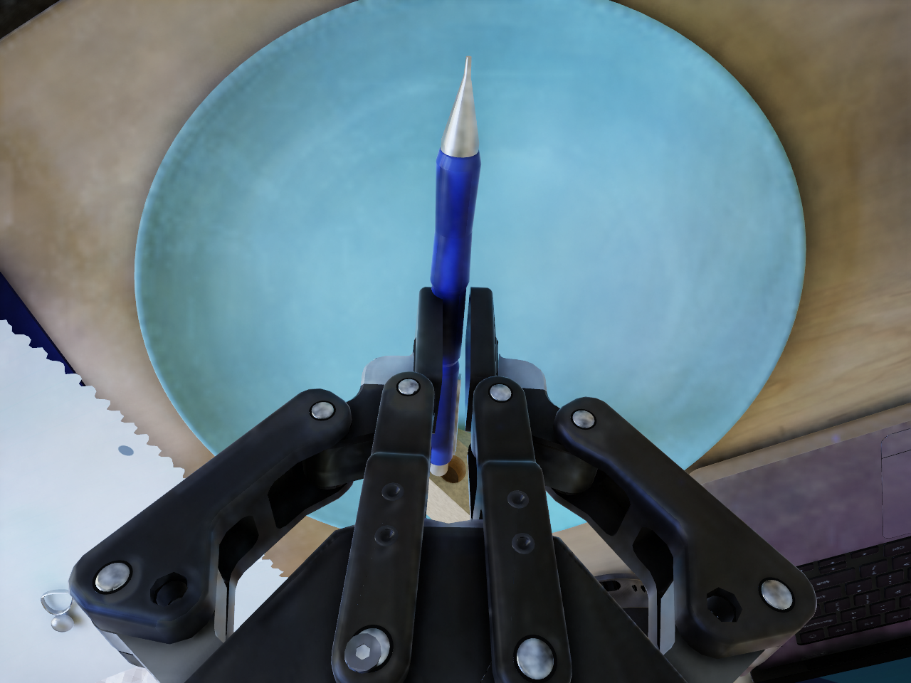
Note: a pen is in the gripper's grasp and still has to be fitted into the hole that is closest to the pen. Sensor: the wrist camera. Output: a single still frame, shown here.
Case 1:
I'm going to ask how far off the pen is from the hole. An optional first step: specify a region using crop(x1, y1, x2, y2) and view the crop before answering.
crop(360, 380, 490, 510)
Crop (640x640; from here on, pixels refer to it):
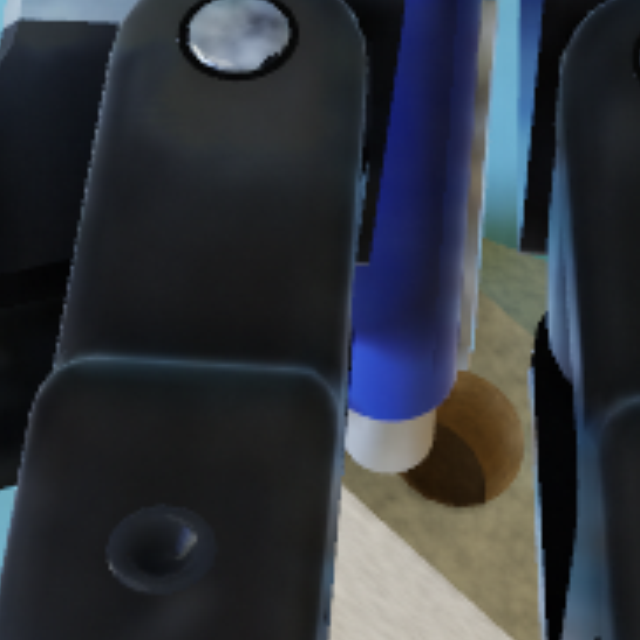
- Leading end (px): [387, 442]
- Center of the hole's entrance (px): [455, 437]
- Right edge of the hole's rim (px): [525, 444]
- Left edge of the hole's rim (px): [384, 430]
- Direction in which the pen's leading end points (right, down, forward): [-0.06, 0.75, 0.66]
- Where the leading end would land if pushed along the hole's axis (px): [352, 491]
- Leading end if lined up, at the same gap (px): [493, 387]

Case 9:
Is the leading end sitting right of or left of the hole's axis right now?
Left

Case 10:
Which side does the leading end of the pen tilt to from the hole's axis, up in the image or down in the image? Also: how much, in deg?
16 degrees down

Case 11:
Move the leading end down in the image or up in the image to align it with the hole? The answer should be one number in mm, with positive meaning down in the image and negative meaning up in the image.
-5.4

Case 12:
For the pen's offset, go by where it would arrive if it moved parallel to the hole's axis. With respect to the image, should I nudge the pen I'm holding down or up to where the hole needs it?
up

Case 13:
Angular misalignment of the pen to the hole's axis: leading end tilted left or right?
Right

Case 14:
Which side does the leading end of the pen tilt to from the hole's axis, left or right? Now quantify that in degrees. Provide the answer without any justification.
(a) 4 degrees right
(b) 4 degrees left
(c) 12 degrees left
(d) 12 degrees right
d
